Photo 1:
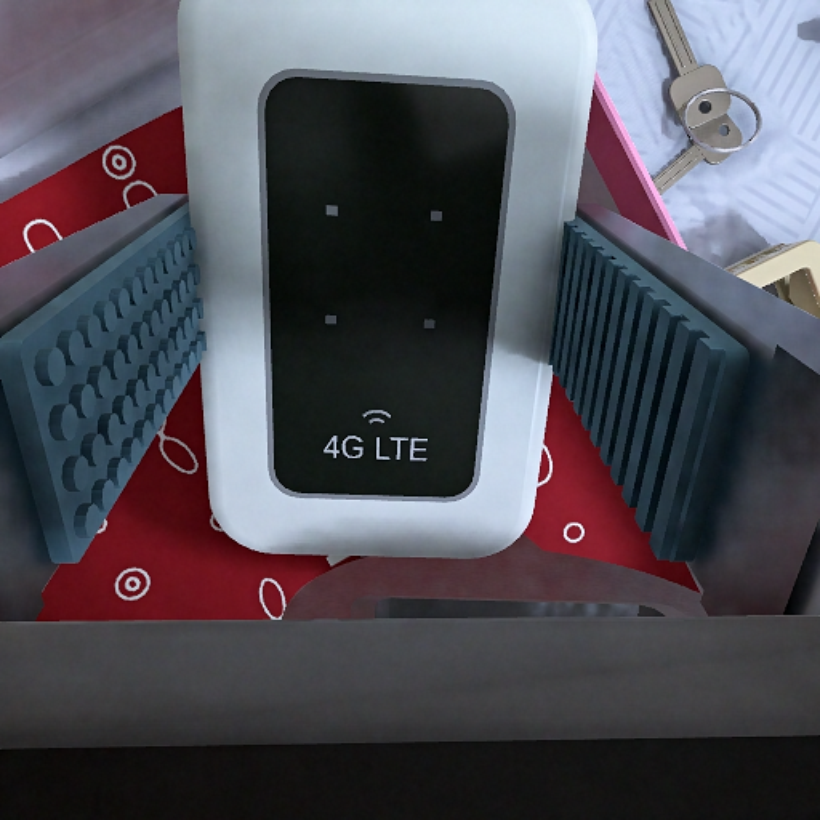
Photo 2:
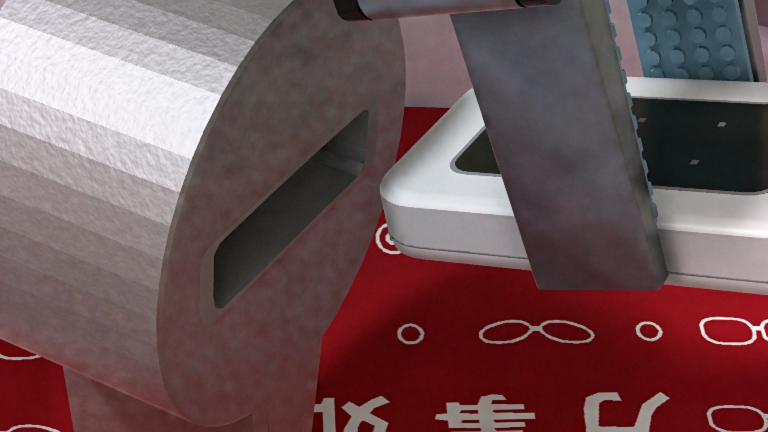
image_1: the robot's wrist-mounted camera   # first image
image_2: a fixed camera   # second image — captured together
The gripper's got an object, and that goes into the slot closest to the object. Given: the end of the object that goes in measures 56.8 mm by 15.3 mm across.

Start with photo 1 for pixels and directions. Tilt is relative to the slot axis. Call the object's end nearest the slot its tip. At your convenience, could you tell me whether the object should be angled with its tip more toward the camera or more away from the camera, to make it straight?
Toward
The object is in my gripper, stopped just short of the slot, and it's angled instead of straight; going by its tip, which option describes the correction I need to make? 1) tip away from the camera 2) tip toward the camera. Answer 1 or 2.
2
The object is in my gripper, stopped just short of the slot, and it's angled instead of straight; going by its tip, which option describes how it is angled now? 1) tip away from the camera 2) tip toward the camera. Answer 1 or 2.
1
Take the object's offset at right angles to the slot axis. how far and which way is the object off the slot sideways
29.7 mm left
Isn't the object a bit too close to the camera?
Yes
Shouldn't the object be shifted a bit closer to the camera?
No
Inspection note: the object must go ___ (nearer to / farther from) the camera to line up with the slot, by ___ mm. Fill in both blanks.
Farther from, 3.3 mm
